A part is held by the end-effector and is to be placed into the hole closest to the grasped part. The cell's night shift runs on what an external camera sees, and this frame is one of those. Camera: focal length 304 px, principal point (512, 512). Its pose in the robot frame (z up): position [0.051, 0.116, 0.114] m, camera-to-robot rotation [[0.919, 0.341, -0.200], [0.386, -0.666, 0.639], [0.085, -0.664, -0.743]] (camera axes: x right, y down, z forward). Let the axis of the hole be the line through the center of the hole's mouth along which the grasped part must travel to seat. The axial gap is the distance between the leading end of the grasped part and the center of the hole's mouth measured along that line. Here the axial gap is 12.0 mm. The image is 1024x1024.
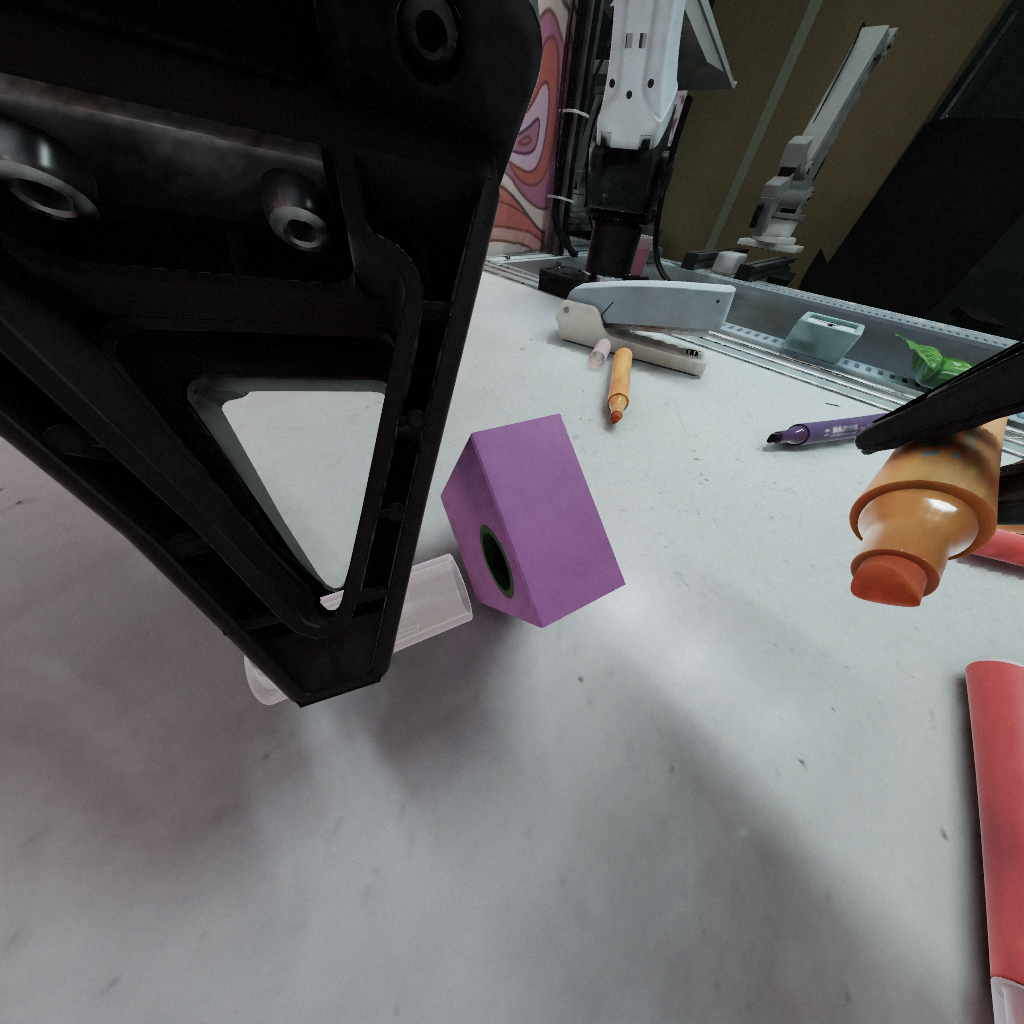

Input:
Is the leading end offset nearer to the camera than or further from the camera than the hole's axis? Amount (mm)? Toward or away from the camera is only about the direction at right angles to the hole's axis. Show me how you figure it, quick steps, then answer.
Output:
Leading end at (460, 586), hole at (495, 561)
Gap along the axis ≈ 12.0 mm
Pushed straight in, it lands at (507, 566)
Its miss has a component of 9.8 px nearer to the camera
Scale that way ≈ 1.14 px/mm
Offset = 9.8 / 1.14 = 8.6 mm
Answer: 8.6 mm nearer
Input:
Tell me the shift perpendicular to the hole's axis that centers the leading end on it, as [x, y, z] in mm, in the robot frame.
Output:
[-4.6, 3.8, -6.6]
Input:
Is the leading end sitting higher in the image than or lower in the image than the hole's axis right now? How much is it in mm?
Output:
2.2 mm lower
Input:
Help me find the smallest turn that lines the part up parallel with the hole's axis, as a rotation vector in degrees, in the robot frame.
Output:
[0, 0, 2]
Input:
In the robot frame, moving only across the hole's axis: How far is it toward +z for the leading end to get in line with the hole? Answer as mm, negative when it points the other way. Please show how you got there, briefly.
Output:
Move toward the bottom of the picture ≈ -2.2 mm, along [0.69, -0.56, -0.47]
Move further from the camera ≈ 8.6 mm, along [-0.36, 0.30, -0.88]
z: -2.2 × -0.47 + 8.6 × -0.88 = -6.5 mm
Answer: -6.5
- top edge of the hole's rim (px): (484, 532)
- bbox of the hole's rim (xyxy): [482, 532, 510, 590]
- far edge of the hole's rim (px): (488, 564)
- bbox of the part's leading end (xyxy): [448, 553, 472, 619]
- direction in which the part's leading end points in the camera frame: [0.89, -0.28, 0.35]
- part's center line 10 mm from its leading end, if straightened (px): (415, 604)
